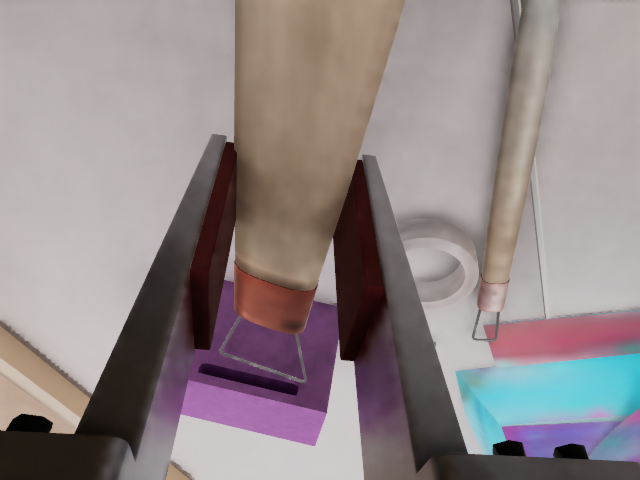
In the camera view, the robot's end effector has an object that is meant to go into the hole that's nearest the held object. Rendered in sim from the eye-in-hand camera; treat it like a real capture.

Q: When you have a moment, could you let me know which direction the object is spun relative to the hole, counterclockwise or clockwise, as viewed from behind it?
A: Clockwise

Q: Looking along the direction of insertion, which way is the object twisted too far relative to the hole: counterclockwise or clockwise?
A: clockwise

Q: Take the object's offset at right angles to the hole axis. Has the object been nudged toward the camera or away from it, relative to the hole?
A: Away from it

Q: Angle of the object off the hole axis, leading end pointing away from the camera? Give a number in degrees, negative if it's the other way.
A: 9.3

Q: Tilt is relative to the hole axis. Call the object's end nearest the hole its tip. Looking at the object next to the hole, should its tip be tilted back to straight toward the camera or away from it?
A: Its tip should be tilted back toward the camera.

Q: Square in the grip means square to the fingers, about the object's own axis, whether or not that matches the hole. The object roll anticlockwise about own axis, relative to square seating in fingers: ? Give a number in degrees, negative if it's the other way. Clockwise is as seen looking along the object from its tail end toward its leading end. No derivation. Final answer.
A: -15.7
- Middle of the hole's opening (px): [248, 378]
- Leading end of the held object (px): [262, 368]
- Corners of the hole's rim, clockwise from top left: [201, 362], [299, 385], [297, 396], [197, 372]
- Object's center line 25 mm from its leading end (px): [266, 345]
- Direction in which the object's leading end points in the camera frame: [-0.16, 0.61, 0.78]
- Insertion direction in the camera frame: [-0.15, 0.73, 0.67]
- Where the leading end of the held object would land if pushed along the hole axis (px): [262, 370]
